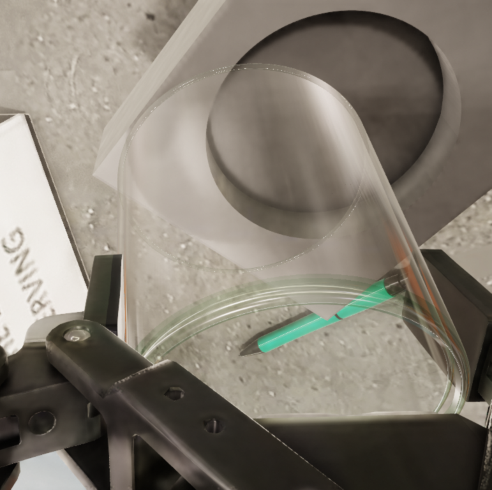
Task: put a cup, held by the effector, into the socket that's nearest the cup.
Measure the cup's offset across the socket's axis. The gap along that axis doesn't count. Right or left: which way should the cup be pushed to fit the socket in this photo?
It should be pushed to the right.

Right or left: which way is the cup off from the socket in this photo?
It's off to the left.

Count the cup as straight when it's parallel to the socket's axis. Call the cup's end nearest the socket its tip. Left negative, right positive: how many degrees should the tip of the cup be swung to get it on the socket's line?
2°

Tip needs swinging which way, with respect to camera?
Away from the camera.

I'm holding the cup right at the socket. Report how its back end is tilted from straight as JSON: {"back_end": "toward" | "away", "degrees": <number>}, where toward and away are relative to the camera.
{"back_end": "away", "degrees": 5}
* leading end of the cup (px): (242, 179)
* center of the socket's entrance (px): (330, 138)
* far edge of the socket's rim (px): (350, 234)
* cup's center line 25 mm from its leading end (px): (252, 227)
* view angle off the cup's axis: 36°
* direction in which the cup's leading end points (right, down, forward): [-0.03, -0.65, 0.76]
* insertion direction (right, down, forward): [0.03, -0.60, 0.80]
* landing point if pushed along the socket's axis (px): (238, 154)
